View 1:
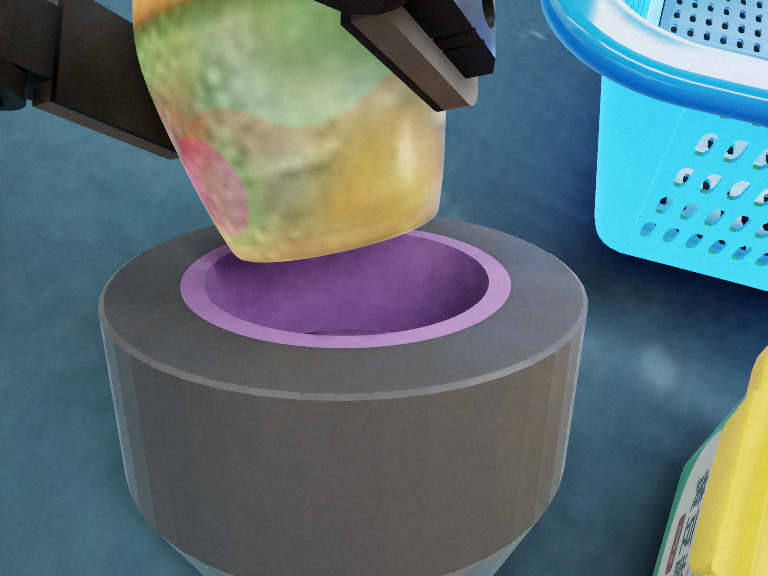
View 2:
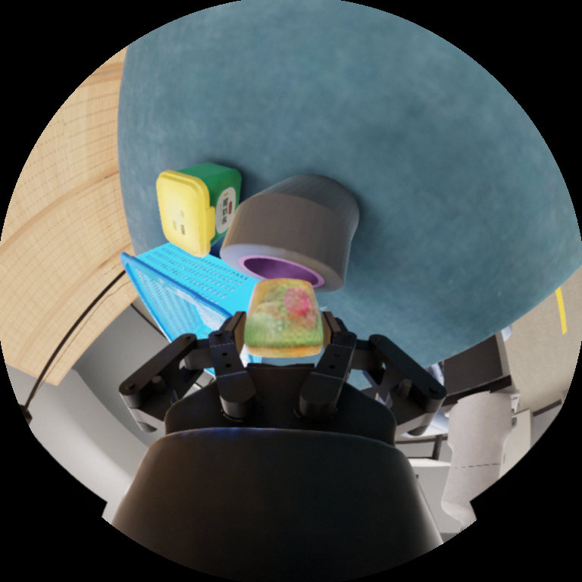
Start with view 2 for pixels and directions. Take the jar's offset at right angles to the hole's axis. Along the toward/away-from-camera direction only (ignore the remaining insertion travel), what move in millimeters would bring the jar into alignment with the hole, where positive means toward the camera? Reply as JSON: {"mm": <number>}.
{"mm": 2.4}
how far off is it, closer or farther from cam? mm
farther, 2.4 mm
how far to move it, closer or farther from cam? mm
closer, 2.4 mm
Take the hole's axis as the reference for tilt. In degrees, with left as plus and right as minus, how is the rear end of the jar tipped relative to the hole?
-14.2°
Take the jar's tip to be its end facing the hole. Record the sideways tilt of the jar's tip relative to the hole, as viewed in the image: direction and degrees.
Left, 14.2°
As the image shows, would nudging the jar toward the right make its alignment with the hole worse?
Yes
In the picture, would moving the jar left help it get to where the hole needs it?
Yes
